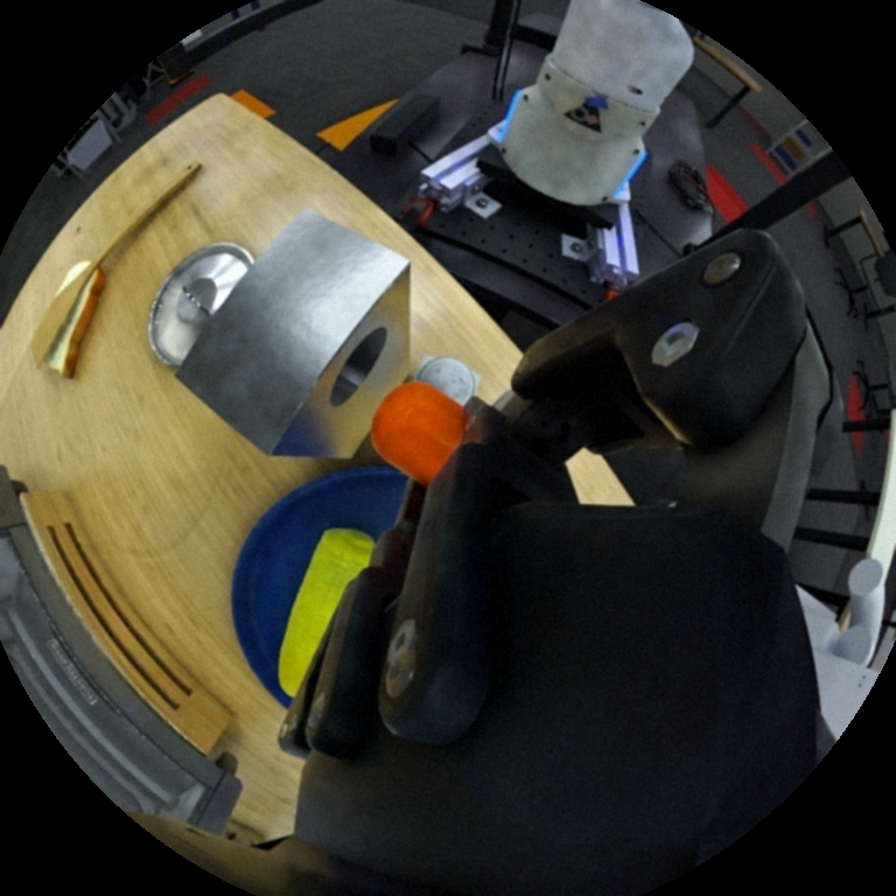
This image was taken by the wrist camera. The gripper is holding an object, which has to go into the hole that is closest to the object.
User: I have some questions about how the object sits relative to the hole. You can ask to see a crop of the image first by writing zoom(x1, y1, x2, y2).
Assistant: zoom(220, 270, 480, 530)
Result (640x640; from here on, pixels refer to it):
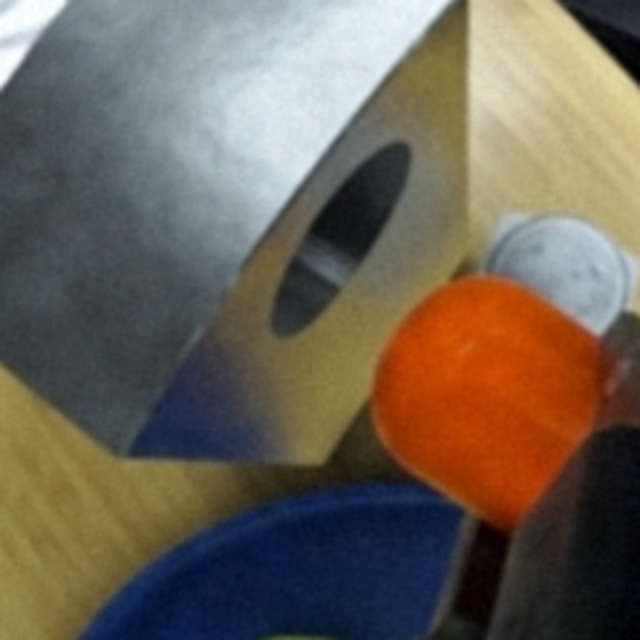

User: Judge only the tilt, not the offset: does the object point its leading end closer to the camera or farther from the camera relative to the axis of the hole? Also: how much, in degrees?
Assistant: 2° closer

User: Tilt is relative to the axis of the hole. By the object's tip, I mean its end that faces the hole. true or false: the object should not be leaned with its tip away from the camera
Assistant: false

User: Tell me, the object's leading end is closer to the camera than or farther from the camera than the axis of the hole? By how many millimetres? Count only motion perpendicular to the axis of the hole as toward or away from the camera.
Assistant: 2.1 mm closer

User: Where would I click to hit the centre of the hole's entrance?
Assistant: (343, 241)

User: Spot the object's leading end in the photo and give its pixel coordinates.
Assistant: (396, 330)

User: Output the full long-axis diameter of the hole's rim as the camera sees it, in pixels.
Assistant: 235

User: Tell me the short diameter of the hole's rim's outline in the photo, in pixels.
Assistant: 64

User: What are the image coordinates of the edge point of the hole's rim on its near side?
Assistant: (314, 218)

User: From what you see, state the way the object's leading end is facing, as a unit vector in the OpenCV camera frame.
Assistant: [-0.83, -0.56, -0.10]

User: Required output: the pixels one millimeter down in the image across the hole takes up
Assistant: 6.5

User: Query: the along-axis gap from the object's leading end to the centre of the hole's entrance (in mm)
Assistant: 15.2

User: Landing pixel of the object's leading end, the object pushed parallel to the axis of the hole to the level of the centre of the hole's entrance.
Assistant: (315, 276)
